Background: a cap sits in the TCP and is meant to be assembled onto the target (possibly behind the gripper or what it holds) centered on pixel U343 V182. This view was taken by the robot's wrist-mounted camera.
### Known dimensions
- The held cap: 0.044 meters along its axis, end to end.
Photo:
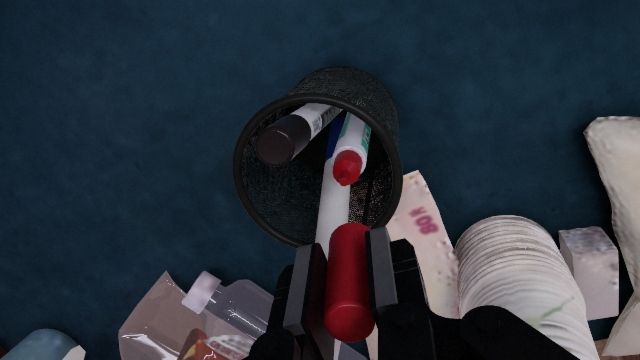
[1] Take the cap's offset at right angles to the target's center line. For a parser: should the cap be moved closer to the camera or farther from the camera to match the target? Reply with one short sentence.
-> It should be moved closer to the camera.
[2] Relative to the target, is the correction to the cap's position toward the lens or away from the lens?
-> Toward the lens
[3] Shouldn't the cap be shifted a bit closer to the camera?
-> Yes
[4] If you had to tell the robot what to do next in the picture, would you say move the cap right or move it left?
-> I'd say move it left.
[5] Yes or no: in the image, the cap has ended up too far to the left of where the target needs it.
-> No
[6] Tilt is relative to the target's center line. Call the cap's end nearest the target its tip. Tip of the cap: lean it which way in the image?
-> Right
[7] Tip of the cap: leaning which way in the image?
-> Left
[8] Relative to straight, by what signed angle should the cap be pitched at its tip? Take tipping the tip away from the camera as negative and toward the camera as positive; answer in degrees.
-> +2°
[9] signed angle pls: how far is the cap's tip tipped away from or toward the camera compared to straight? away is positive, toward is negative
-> +2°
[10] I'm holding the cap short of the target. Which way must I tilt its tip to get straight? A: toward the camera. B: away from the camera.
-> A
